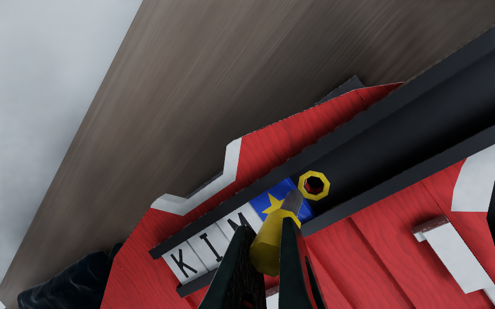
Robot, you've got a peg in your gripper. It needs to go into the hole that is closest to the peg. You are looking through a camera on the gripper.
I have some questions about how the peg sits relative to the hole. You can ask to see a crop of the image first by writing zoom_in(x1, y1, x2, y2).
zoom_in(240, 150, 340, 250)
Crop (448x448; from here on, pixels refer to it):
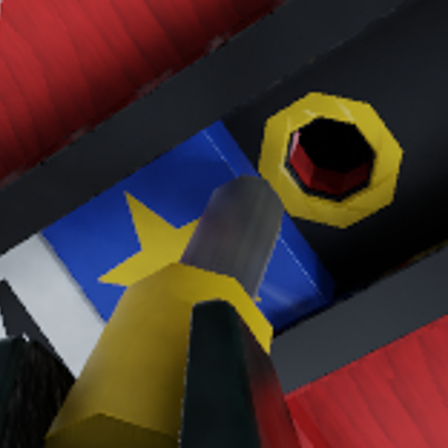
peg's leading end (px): [251, 200]
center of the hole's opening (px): [328, 160]
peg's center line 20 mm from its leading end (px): [216, 282]
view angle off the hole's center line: 21.4 deg
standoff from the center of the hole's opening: 11.2 mm
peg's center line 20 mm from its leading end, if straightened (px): [220, 265]

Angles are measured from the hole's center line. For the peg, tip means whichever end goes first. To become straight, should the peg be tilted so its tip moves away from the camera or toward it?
It should be tilted so its tip moves away from the camera.

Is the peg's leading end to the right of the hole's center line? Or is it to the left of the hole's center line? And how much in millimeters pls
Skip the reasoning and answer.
7.2 mm left

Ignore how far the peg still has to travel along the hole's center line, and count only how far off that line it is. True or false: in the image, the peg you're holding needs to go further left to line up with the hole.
False

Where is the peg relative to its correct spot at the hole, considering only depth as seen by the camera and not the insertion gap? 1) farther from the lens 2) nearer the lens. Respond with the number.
1
